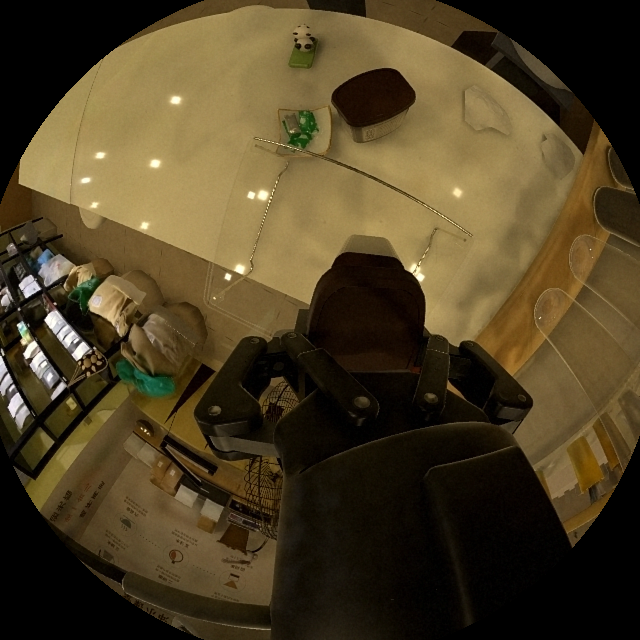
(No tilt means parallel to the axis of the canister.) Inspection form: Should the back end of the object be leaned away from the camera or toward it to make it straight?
The back end should be leaned 3° toward the camera.
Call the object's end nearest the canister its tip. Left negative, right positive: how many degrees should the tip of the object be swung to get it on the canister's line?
10°
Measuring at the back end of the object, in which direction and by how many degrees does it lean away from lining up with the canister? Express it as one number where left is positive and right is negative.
-10°
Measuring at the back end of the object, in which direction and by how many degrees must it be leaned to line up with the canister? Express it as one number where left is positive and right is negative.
+10°
